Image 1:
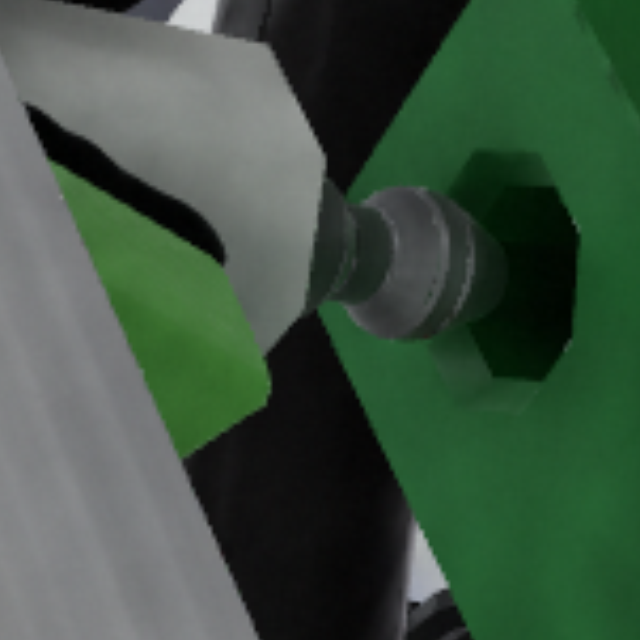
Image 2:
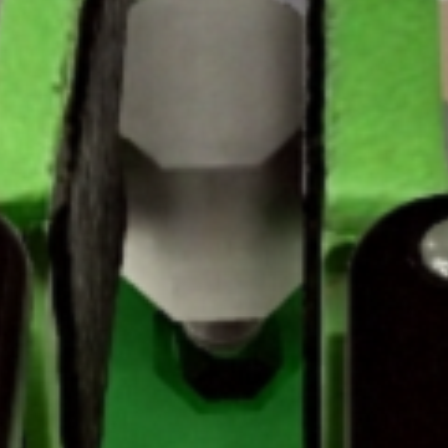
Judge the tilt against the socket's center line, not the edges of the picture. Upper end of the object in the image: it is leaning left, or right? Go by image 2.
right
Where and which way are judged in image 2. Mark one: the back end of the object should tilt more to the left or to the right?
left
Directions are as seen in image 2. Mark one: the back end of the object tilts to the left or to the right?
right
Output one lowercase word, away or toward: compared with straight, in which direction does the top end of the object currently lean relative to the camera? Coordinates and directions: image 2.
away
